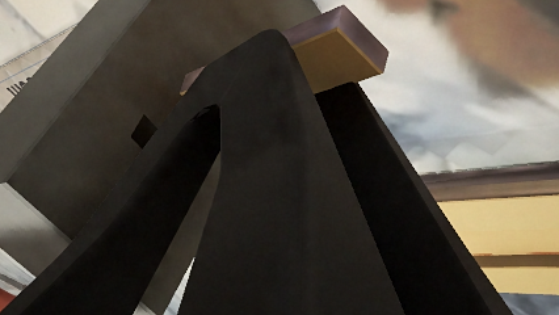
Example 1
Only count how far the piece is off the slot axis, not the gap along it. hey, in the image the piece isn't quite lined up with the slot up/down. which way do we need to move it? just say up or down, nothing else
down

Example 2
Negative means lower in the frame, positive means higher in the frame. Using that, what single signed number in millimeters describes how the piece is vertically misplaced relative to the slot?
+6 mm

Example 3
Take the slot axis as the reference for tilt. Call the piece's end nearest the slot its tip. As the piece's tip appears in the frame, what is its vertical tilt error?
Tip tilted down

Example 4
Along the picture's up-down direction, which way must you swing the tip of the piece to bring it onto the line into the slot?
Upward

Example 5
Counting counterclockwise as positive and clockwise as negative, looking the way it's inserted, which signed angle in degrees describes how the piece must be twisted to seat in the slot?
-8°

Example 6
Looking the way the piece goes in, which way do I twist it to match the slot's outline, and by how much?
Clockwise, 8°

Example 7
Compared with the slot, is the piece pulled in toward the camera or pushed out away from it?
Pushed out

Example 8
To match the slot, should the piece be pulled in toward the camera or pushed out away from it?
Pulled in

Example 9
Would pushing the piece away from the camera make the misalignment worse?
Yes
